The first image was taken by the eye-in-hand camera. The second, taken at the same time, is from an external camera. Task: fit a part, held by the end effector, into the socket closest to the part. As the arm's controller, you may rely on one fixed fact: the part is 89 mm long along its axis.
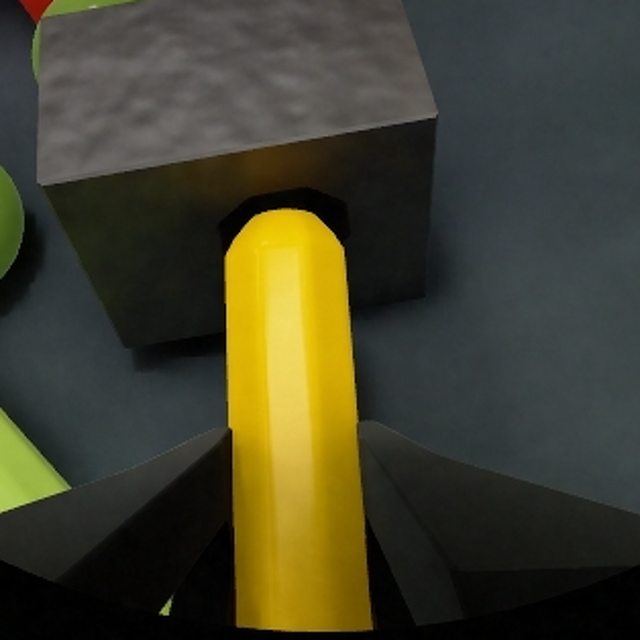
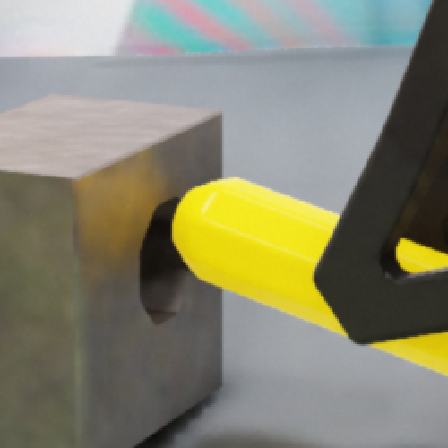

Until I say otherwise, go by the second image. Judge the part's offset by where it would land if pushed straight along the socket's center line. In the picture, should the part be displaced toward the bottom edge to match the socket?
Yes

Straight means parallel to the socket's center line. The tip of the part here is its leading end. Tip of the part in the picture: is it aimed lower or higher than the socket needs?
higher

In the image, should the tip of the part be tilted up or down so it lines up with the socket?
down

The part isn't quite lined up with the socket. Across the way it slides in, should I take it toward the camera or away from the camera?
away

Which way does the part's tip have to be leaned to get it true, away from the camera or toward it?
Toward
